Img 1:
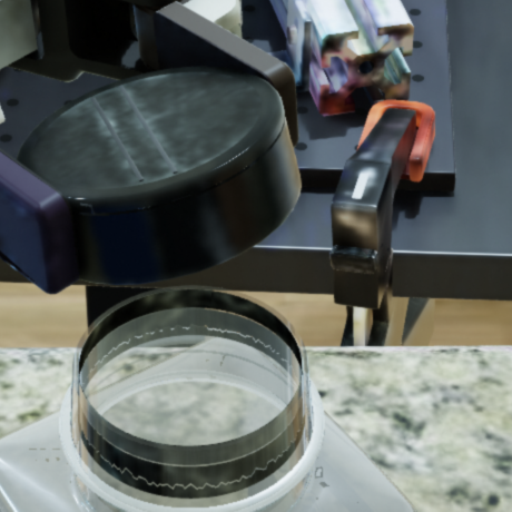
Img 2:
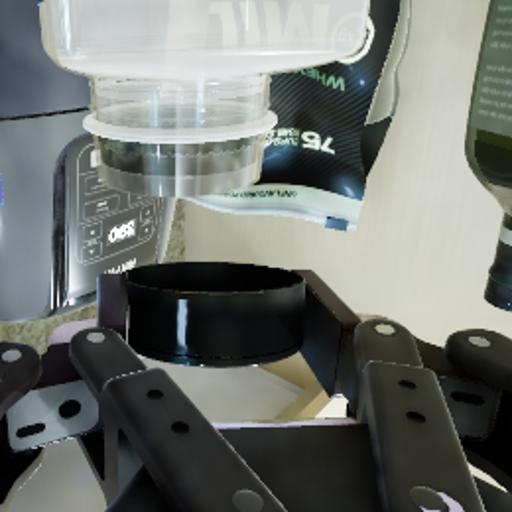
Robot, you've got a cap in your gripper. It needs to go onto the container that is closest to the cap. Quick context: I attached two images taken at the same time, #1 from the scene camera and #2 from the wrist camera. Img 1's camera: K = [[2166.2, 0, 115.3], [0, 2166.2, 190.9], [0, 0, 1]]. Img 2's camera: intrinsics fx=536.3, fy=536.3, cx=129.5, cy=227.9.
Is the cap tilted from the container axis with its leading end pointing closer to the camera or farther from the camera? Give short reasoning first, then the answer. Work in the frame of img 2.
Leading end at (209, 274)
10 mm back along its center line: (209, 307)
If it were straight, that would be at (208, 304)
The difference has a component of 4.7 px closer to the camera
At about 1.66 px/mm, that's 4.7 / 1.66 = 2.8 mm
Its rear end leans asin(2.8 / 10) = 16° that way, so its leading end points farther from the camera
Answer: Farther

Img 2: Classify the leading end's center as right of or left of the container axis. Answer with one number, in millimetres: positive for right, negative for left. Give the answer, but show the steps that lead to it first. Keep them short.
Leading end at (209, 274), container at (178, 172)
Gap along the axis ≈ 28.0 mm
Pushed straight on, it lands at (211, 185)
Its miss has a component of 32.9 px right
Scale that way ≈ 3.45 px/mm
Offset = 32.9 / 3.45 = 9.5 mm
Answer: +9.5

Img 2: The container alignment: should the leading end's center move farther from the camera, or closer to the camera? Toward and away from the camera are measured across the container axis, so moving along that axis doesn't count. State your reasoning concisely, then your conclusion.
Img 2: leading end at (209, 274), container at (178, 172)
Img 1: leading end at (169, 211), container at (189, 364)
Let g be the gap along the axis, d the offset away from img 2's camera, and s the offset to the right in img 2
s ≈ 9.5 mm
In img 2 it looks 30.5 mm out along the axis: 0.96 g - 0.27 d + 0.01 s = 30.5
In img 1 it looks -3.3 mm across the axis (right is positive): 0.76 d + 0.65 s = -3.3
Solving: g = 28.2 mm, d = -12.5 mm
Answer: Farther
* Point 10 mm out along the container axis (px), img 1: (188, 328)
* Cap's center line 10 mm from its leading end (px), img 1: (157, 169)
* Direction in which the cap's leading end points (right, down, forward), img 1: [0.25, 0.86, 0.46]
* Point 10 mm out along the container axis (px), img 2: (178, 203)
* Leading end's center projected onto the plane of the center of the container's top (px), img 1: (172, 313)

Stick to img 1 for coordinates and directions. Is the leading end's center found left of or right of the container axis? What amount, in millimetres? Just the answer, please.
3.2 mm left

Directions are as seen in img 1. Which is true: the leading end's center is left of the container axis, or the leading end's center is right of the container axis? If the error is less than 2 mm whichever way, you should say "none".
Left
